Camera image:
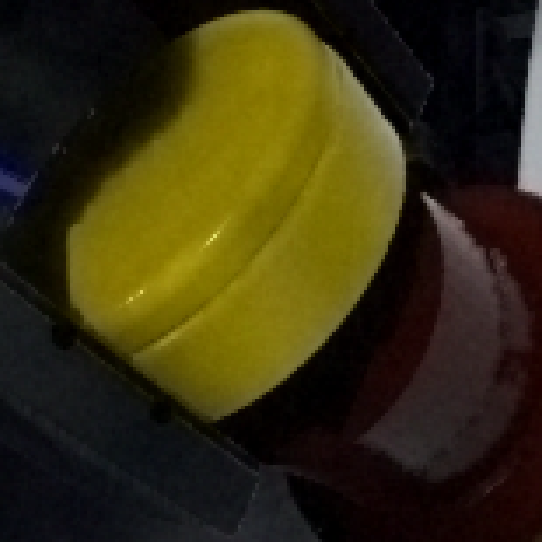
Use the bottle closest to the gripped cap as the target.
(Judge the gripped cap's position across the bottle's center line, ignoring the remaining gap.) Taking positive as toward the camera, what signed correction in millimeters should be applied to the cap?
+4.3 mm
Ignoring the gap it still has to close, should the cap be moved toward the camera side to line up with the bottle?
Yes
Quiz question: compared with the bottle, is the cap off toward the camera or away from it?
Away from it
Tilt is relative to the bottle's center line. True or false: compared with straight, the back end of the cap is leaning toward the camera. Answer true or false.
false
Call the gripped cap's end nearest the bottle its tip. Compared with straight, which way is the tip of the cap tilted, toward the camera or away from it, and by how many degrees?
Toward the camera, 7°
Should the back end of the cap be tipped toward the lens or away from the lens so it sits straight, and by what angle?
Toward the lens, 7°
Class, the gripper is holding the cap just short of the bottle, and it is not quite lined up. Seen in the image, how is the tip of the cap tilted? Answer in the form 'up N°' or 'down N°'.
down 12°
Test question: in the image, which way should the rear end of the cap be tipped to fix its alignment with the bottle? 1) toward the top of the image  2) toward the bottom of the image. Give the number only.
2
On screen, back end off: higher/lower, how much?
Higher, 12°
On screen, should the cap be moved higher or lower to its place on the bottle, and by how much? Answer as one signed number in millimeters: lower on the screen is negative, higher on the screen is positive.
-1.2 mm
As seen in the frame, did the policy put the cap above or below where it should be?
Above
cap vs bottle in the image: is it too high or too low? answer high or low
high
